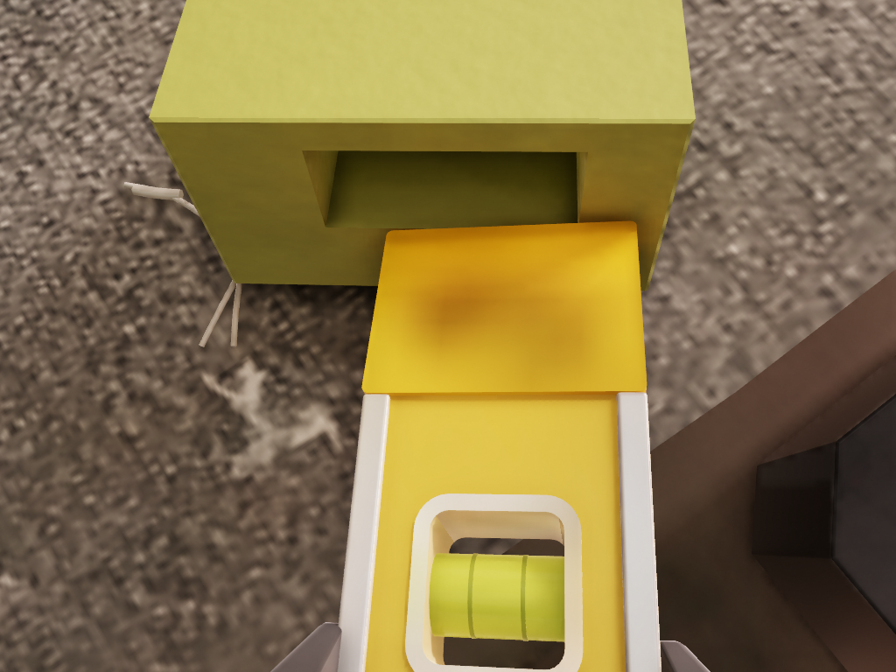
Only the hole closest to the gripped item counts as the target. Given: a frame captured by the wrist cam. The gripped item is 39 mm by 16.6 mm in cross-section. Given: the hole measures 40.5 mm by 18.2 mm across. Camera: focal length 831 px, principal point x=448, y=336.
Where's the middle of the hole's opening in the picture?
x=446, y=192

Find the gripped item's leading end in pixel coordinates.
x=510, y=238

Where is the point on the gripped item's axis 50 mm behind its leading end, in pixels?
x=501, y=554

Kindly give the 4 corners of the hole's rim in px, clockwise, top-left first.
x=301, y=150, x=588, y=152, x=578, y=230, x=325, y=227

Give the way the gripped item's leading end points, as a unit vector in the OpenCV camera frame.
[0.06, -0.90, 0.44]

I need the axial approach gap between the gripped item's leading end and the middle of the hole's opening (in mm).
0.6 mm

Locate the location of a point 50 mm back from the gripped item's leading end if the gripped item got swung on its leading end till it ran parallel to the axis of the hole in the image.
x=502, y=548

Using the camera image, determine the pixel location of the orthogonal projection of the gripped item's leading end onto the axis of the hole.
x=446, y=195

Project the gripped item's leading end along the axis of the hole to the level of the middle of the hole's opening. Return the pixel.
x=510, y=235

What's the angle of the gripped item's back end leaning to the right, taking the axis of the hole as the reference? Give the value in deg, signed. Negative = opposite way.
0.2

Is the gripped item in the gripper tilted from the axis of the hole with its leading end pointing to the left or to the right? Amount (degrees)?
Left, 0.2 deg

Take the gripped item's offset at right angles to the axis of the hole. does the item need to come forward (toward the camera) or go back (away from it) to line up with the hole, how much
forward, 10.1 mm

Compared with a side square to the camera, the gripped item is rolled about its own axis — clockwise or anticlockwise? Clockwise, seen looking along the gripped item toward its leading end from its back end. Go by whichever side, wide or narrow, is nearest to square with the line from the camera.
Anticlockwise

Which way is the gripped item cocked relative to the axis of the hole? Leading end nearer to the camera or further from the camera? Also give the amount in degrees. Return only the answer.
Nearer, 3.5 deg

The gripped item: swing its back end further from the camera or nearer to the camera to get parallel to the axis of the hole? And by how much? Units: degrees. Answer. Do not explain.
Nearer, 3.5 deg

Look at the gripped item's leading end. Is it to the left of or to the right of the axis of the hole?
Right

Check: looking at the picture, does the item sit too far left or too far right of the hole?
Too far right

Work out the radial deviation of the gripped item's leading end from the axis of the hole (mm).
14.4 mm
